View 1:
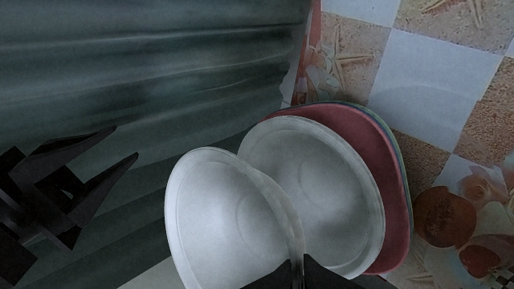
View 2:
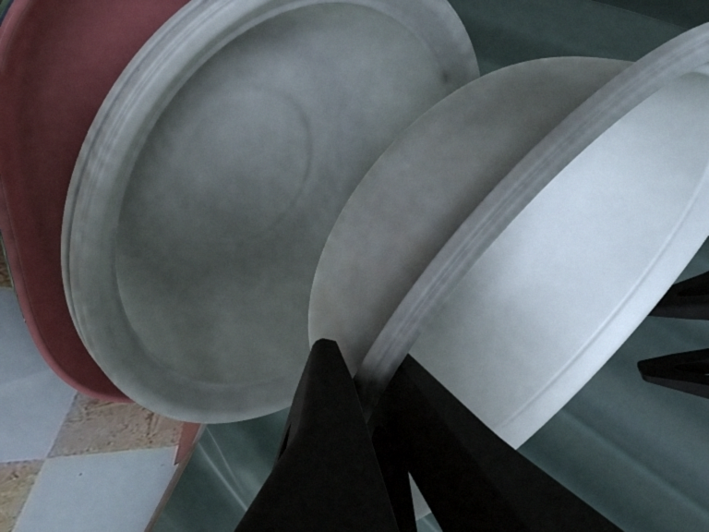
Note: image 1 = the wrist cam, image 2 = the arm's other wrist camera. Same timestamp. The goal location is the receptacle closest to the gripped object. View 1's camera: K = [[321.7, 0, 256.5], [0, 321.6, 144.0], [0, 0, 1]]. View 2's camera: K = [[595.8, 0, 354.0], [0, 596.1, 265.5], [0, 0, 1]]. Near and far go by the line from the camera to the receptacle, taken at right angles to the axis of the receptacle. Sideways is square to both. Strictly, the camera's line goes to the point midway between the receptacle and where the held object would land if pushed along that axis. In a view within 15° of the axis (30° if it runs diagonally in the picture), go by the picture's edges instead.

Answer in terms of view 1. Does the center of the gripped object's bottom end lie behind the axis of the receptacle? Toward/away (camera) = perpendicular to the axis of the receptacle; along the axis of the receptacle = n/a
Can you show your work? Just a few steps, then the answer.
View 1: leading end at (261, 226), receptacle at (294, 203)
View 2: leading end at (436, 221), receptacle at (326, 226)
Let g be the gap along the axis, d the offset away from view 1's camera, and s the offset downward in view 1
s ≈ 0.5 mm
In view 1 it looks 31.0 mm out along the axis: 0.73 g + 0.68 d = 31.0
In view 2 it looks -17.6 mm across the axis (down is positive): -0.94 d - 0.35 s = -17.6
Solving: g = 25.2 mm, d = 18.5 mm
Answer: yes
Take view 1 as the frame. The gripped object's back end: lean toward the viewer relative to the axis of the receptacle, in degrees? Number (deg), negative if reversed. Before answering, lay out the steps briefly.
If it were straight, the gripped object would be seen about 54° from end-on
It's seen about 49° from end-on
Its back end leans 54 - 49 = 5° toward the viewer, so its leading end points away from the viewer
Answer: +5
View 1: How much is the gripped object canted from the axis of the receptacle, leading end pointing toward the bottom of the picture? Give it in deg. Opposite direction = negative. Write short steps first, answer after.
Leading end at (261, 226)
30 mm back along its center line: (232, 240)
If it were straight, that would be at (233, 245)
The difference has a component of 4.7 px toward the top of the picture
At about 1.44 px/mm, that's 4.7 / 1.44 = 3.3 mm
Its back end leans asin(3.3 / 30) = 6° that way, so its leading end points toward the bottom of the picture
Answer: +6
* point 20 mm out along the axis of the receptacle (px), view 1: (278, 214)
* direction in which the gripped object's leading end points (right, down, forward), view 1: [0.69, -0.15, 0.71]
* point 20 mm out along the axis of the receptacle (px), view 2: (375, 259)
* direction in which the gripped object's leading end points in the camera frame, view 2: [-0.61, -0.59, 0.52]
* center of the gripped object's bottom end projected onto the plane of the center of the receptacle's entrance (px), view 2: (372, 184)
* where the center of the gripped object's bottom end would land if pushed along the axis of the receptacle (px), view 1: (282, 212)
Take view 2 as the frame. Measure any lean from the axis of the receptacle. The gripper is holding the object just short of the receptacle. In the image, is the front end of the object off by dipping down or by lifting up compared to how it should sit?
up
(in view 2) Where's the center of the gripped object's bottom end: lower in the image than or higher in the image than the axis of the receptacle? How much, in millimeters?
17.2 mm higher
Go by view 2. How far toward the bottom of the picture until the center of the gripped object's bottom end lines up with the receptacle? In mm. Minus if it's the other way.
+17.2
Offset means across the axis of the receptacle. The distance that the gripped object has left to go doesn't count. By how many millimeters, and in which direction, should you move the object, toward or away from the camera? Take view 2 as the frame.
7.2 mm toward the camera
